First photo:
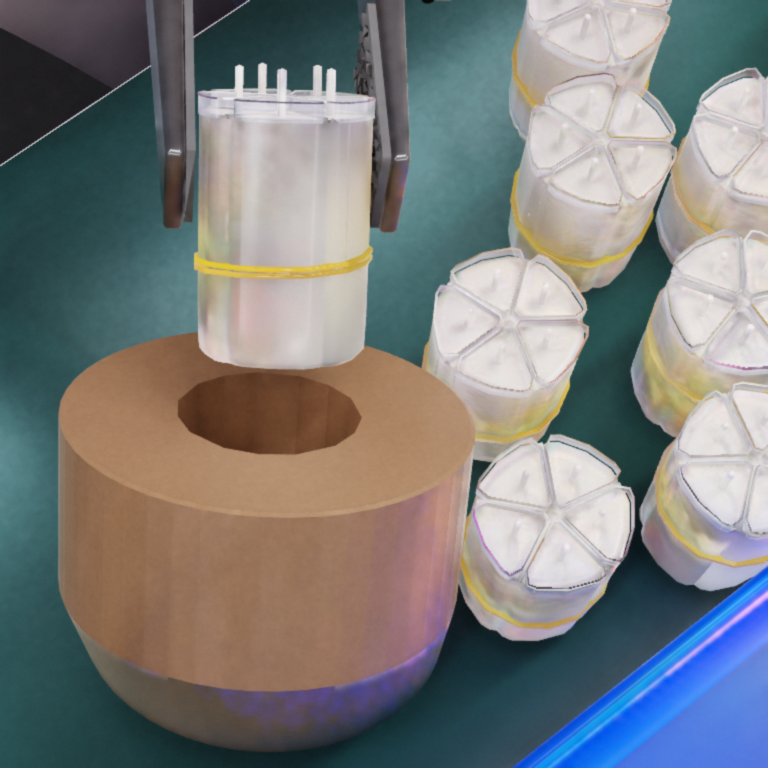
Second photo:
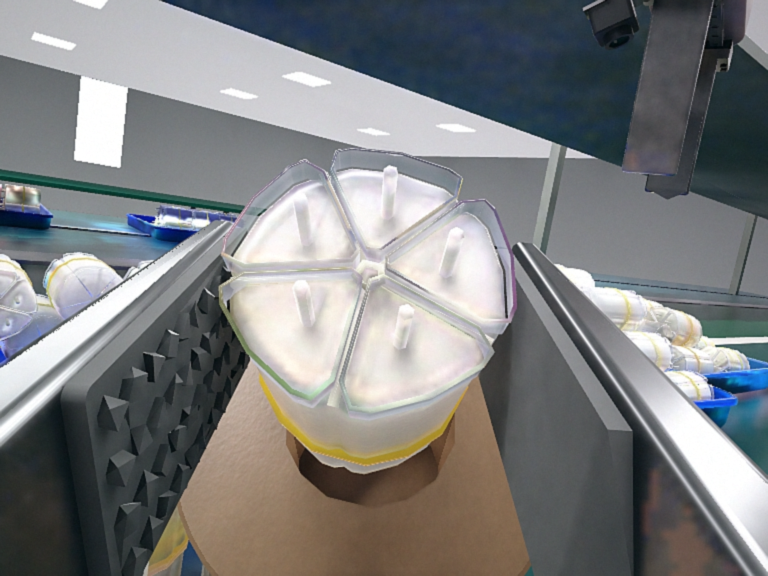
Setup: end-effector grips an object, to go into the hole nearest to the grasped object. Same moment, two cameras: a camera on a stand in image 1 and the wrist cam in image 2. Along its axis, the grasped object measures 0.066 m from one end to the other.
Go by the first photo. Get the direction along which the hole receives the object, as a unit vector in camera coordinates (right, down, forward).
[-0.08, 0.90, 0.43]

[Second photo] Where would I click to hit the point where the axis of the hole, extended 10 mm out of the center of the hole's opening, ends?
(371, 400)

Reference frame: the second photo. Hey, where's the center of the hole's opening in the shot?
(370, 418)

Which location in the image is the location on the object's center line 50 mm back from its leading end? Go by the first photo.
(285, 135)

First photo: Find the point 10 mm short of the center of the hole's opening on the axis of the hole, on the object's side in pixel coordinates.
(271, 373)

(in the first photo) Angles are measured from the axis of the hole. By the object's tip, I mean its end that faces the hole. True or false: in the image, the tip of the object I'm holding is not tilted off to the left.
True

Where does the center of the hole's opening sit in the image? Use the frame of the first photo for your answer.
(269, 411)

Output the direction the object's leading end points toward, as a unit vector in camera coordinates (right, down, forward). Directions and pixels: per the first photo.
[-0.03, 0.97, 0.23]

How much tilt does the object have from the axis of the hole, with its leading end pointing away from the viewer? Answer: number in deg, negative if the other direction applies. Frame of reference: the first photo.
-12

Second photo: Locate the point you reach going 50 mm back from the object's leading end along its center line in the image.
(368, 292)

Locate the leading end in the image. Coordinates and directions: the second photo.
(364, 388)

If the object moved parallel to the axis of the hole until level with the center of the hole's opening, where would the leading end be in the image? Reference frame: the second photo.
(363, 417)

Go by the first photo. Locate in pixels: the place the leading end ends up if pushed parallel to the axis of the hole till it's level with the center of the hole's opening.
(276, 412)

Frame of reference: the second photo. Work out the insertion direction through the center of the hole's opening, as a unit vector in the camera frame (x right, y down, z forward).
[-0.04, 0.63, 0.77]

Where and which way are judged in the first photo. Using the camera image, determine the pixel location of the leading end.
(280, 353)

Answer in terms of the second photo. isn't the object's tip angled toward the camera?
no
